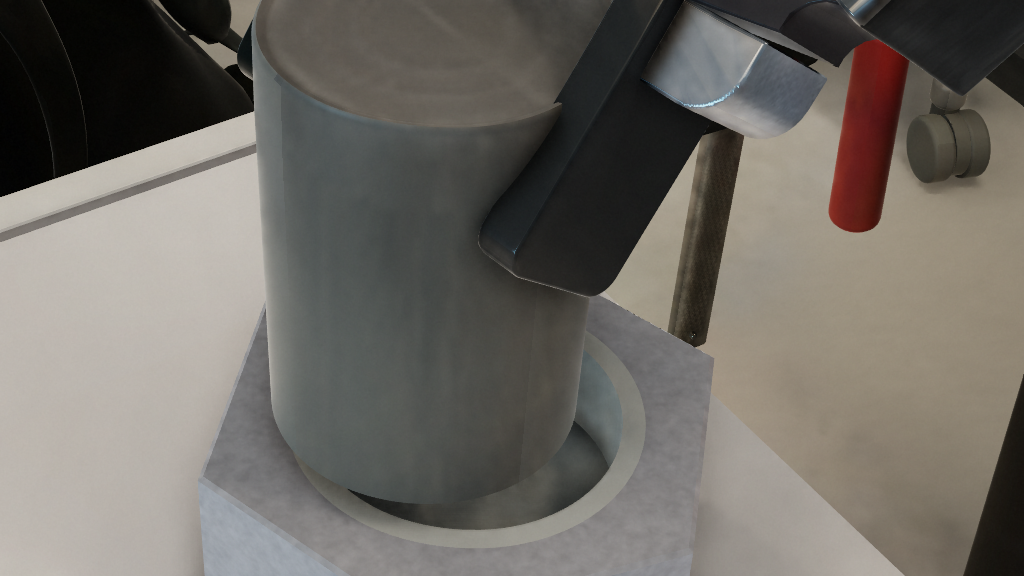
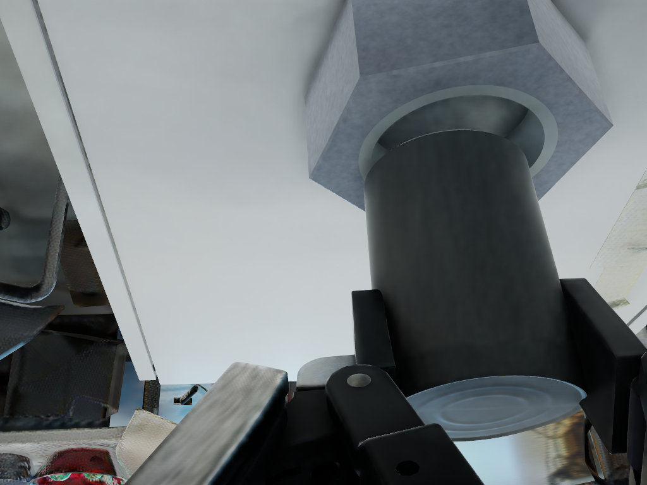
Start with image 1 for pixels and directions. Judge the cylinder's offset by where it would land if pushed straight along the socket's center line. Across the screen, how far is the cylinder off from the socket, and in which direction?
6 mm to the left
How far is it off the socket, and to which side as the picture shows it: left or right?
6 mm to the left
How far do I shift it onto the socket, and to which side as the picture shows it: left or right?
6 mm to the right
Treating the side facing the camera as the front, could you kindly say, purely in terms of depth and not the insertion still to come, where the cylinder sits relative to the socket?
In front of it
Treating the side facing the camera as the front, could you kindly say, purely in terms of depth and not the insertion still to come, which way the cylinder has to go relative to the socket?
Toward the back
